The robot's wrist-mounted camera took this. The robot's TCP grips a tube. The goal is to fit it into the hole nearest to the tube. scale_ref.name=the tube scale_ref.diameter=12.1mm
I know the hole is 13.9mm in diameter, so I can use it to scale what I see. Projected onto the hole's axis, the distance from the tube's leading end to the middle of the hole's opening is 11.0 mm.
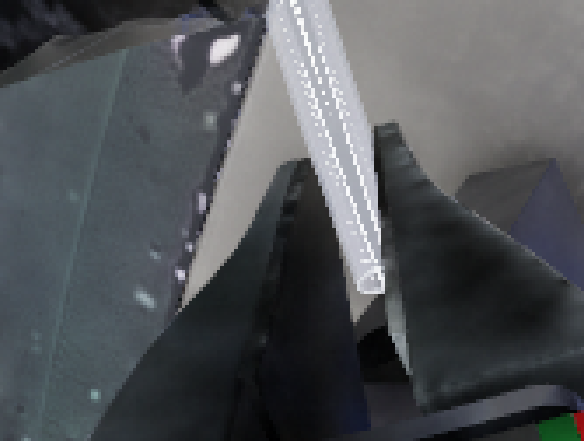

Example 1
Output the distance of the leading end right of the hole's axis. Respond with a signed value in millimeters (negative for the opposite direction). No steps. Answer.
7
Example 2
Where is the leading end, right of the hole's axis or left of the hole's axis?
right
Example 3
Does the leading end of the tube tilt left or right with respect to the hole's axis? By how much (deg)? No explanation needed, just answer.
left, 8.1 degrees
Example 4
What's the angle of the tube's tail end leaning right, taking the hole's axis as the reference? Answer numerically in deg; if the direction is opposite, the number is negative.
8.1
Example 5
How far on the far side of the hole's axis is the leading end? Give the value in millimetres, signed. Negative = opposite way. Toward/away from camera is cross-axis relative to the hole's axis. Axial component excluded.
2
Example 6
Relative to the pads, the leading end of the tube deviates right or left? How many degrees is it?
left, 0.1 degrees
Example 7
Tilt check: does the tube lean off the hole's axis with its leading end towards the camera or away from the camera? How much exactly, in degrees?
towards, 3.1 degrees
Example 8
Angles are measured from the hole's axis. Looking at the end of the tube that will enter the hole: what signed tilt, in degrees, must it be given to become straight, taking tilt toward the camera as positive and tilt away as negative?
-3.1°
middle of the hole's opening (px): (384, 343)
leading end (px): (387, 277)
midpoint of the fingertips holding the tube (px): (368, 204)
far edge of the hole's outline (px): (376, 328)
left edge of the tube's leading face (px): (357, 289)
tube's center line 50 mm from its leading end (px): (301, 23)
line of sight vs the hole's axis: 60.8 degrees
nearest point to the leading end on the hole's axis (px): (358, 298)
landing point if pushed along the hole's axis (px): (412, 322)
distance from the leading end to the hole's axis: 7 mm
